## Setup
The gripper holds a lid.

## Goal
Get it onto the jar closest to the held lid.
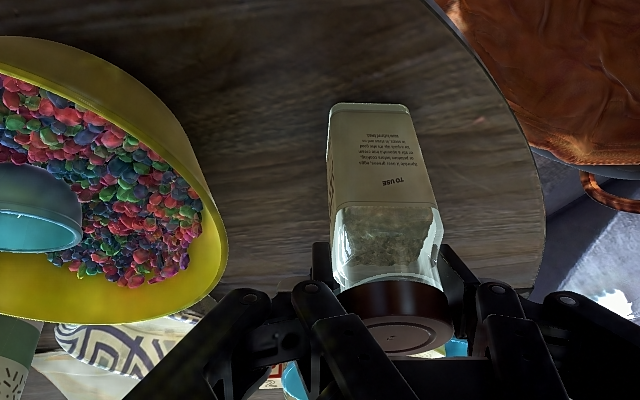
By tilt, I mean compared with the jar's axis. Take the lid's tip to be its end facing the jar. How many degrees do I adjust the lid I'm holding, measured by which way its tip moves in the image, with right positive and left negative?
-2°
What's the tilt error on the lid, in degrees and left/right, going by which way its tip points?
2° right
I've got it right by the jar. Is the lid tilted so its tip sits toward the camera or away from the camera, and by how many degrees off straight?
Tip toward the camera, 4°
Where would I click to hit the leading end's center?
[387, 306]
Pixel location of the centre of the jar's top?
[391, 299]
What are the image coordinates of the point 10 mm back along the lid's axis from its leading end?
[390, 332]
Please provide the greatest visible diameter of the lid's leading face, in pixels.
119 px
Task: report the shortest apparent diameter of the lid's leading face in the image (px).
47 px
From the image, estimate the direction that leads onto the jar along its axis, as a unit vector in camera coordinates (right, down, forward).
[-0.02, -0.74, 0.68]
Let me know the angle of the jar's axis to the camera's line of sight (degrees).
62°
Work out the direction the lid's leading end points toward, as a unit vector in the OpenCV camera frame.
[0.00, -0.78, 0.62]
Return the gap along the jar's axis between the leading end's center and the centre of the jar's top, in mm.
2 mm
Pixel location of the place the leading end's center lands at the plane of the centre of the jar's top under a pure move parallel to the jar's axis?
[386, 301]
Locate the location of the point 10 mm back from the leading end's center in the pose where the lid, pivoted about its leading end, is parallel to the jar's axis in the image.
[391, 331]
